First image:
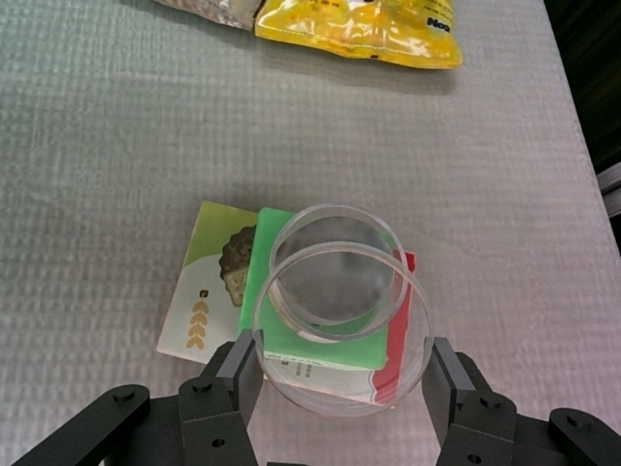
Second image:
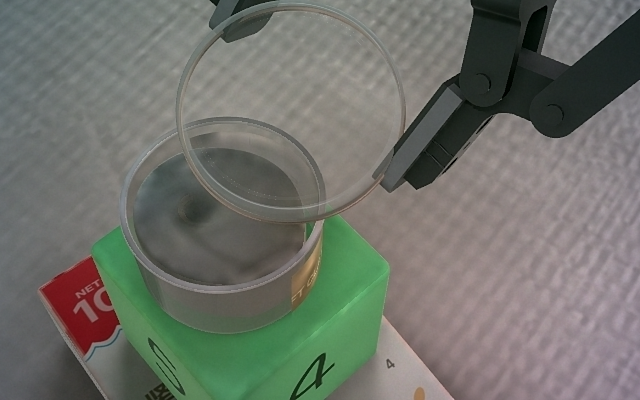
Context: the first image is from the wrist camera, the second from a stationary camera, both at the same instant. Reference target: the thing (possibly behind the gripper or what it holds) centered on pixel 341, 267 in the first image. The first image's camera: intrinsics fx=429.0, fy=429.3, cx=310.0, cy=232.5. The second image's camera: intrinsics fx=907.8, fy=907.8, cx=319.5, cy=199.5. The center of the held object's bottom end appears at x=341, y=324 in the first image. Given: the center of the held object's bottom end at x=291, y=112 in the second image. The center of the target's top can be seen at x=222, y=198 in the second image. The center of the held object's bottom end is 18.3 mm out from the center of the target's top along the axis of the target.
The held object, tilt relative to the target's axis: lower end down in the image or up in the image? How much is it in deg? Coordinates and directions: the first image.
16.6° down
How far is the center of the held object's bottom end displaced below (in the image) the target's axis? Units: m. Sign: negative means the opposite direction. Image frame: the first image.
0.0251
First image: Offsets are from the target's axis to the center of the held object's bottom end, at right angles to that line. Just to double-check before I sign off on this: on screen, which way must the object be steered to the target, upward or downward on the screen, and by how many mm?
Upward, 25.1 mm
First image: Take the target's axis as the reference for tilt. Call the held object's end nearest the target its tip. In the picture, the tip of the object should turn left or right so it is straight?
left
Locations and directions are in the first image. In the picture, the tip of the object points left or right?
right
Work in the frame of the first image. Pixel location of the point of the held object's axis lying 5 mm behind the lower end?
x=342, y=318
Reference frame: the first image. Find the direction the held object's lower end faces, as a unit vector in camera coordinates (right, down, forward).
[0.03, 0.57, 0.82]
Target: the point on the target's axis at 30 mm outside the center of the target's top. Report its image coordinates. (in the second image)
x=213, y=136
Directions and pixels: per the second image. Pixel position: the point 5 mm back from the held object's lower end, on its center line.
x=289, y=107
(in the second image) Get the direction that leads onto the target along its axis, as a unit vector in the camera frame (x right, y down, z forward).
[-0.01, 0.53, 0.85]
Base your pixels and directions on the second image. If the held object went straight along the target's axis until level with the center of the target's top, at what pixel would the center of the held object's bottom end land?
x=291, y=150
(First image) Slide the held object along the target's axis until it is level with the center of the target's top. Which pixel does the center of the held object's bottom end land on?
x=331, y=329
